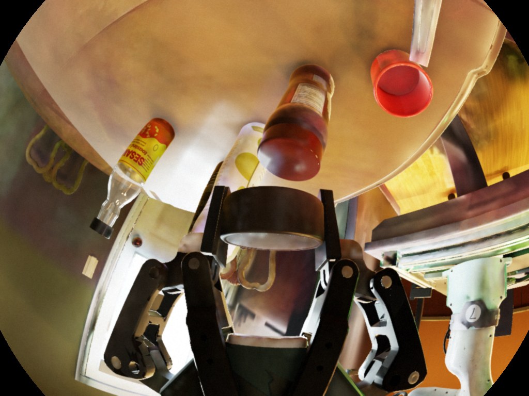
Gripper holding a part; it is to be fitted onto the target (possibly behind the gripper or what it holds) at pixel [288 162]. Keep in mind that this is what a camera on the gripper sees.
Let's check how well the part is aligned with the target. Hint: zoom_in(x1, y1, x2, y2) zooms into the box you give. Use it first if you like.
zoom_in(170, 60, 360, 250)
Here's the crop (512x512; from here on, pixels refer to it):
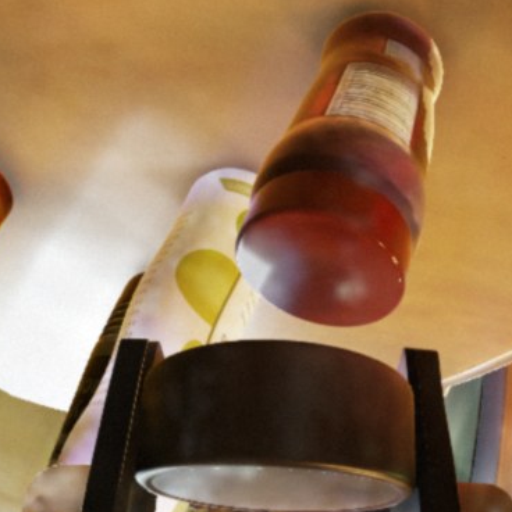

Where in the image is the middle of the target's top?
(318, 277)

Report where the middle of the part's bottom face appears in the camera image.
(279, 395)

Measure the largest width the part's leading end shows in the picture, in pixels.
268 px

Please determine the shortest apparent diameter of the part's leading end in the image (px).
95 px

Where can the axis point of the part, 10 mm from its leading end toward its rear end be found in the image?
(276, 447)

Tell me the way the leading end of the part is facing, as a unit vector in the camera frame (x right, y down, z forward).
[0.05, -0.93, 0.38]

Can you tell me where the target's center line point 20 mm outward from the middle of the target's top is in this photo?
(295, 348)

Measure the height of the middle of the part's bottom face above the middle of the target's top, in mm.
35.0 mm

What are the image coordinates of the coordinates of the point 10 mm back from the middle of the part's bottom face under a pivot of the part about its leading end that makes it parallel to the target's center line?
(263, 443)

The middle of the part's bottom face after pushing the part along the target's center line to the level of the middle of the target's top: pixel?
(322, 257)

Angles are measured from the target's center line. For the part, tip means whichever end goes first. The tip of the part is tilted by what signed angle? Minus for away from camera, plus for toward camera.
+5°

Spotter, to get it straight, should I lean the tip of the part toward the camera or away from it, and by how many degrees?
Away from the camera, 5°

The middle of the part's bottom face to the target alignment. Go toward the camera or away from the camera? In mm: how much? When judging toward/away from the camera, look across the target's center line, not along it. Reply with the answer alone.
Away, 7.2 mm

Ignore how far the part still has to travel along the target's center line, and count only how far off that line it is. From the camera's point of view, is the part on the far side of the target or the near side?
The near side

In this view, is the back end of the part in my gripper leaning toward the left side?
No

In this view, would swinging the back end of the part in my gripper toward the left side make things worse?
No

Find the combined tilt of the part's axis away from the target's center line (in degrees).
15 degrees
